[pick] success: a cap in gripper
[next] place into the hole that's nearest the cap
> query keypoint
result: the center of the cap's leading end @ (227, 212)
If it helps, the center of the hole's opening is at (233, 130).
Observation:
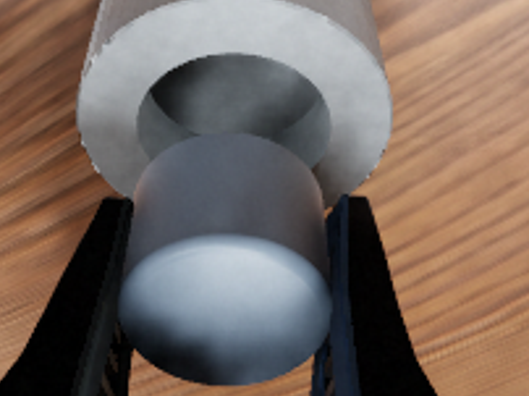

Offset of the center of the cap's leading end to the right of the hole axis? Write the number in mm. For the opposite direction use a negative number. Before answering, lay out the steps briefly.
Leading end at (227, 212), hole at (233, 130)
Gap along the axis ≈ 20.6 mm
Pushed straight in, it lands at (230, 129)
Its miss has a component of 3.8 px to the left
Scale that way ≈ 5.32 px/mm
Offset = 3.8 / 5.32 = 0.7 mm
Final answer: -0.7
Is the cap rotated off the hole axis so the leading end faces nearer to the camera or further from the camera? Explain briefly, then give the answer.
If it were straight, the cap would be seen about 49° from end-on
It's seen about 38° from end-on
Its rear end leans 49 - 38 = 11° nearer to the camera, so its leading end points further from the camera
Final answer: further
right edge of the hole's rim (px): (330, 132)
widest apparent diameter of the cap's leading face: 189 px
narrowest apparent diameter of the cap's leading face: 148 px
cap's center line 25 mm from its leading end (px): (225, 317)
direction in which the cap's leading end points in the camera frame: [0.01, -0.43, 0.90]
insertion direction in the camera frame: [0.02, -0.59, 0.81]
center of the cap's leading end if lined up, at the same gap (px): (232, 213)
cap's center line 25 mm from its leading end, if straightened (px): (224, 336)
